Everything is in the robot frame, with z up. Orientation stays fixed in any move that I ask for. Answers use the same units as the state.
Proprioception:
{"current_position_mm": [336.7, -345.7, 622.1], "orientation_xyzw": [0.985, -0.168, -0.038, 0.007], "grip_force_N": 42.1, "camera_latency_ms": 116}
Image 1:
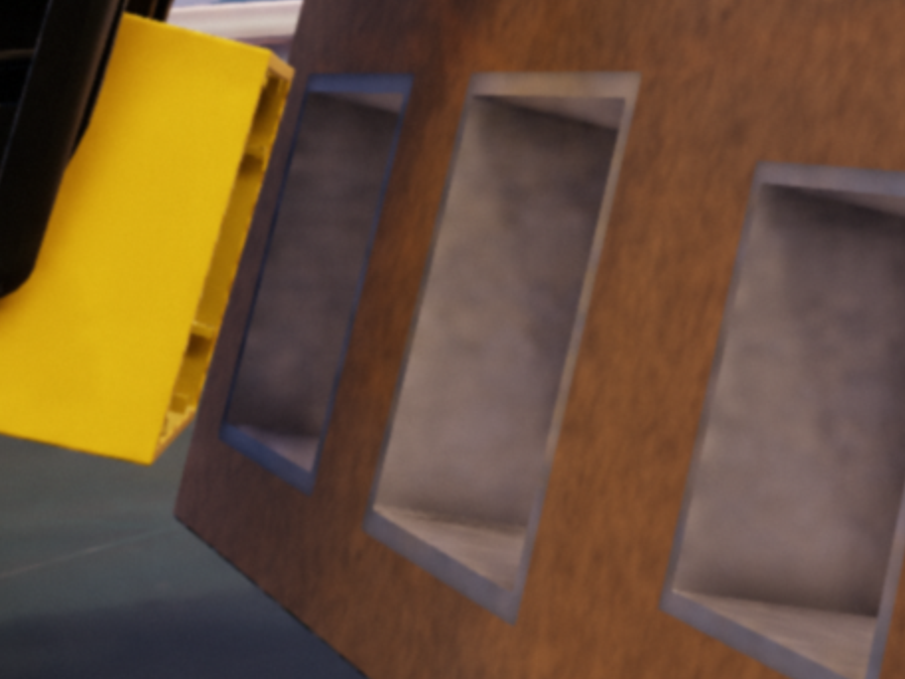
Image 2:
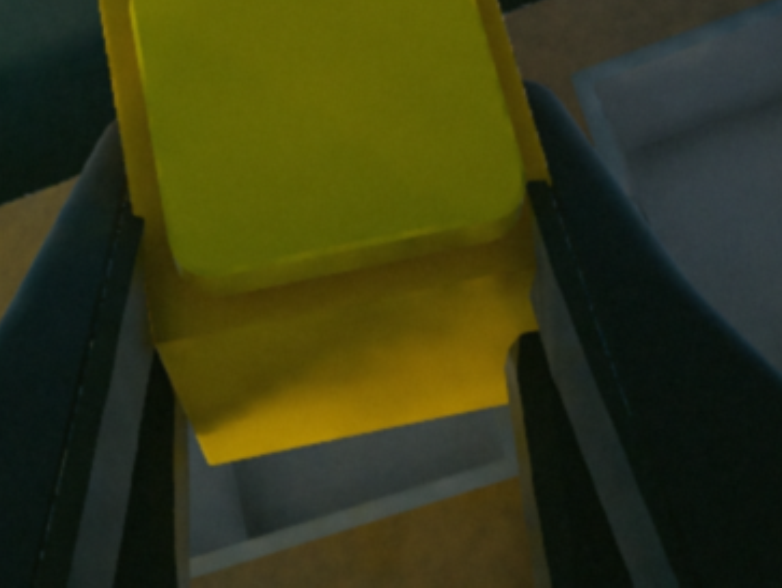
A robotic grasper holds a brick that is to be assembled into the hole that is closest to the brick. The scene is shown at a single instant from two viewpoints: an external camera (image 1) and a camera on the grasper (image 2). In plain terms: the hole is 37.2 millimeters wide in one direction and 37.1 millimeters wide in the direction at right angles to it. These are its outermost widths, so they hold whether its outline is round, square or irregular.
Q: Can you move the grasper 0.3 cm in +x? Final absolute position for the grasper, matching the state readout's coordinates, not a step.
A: [339.7, -345.7, 622.1]

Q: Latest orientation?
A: [0.985, -0.168, -0.038, 0.007]
